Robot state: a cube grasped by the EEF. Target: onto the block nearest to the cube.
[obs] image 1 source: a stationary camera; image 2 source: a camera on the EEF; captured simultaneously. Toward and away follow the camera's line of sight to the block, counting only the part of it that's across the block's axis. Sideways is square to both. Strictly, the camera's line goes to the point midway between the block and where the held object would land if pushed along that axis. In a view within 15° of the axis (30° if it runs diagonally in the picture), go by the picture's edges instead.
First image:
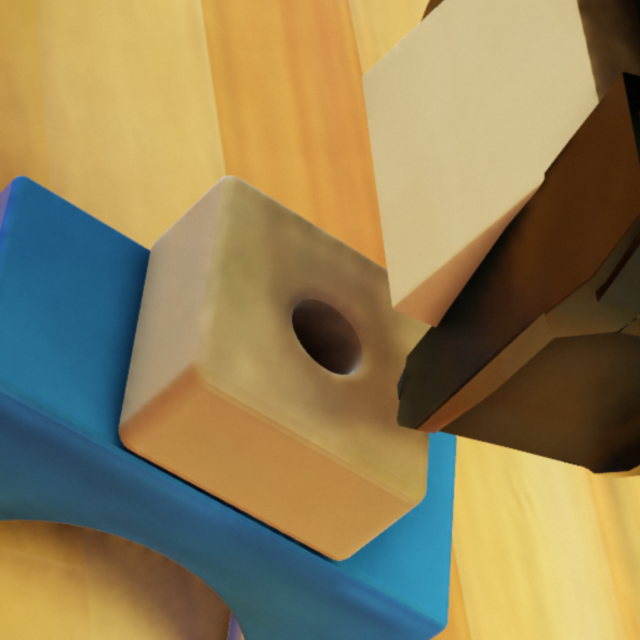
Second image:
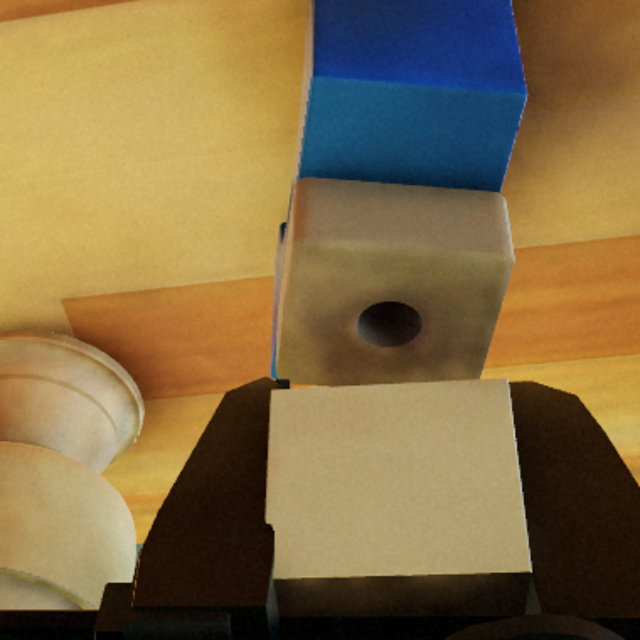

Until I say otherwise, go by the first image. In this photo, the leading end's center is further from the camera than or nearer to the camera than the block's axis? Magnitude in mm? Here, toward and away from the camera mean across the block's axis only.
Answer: 2.6 mm further

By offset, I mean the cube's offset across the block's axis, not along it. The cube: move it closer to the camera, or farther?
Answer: Closer

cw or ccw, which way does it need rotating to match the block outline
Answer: cw

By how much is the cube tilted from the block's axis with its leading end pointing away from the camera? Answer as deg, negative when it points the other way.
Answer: 0

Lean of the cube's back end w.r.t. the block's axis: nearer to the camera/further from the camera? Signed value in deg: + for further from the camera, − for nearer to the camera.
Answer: 0

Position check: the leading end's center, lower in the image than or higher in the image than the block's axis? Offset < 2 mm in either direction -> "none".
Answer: Lower

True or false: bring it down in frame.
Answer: False
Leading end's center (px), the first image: [487, 241]
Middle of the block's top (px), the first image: [327, 332]
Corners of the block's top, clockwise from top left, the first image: [226, 162], [441, 298], [431, 506], [194, 371]
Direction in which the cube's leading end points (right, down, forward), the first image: [-0.67, 0.51, 0.54]
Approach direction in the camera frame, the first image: [-0.67, 0.51, 0.54]
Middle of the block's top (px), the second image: [389, 325]
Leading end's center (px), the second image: [393, 455]
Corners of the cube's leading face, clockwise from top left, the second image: [270, 389], [508, 377], [505, 516], [293, 523]
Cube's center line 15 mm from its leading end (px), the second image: [397, 548]
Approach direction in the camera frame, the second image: [0.07, -0.72, 0.69]
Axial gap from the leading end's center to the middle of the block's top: 20.3 mm
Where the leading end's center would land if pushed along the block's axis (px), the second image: [388, 346]
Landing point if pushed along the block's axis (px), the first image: [360, 347]

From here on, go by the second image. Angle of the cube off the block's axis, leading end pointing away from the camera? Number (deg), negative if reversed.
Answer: 0
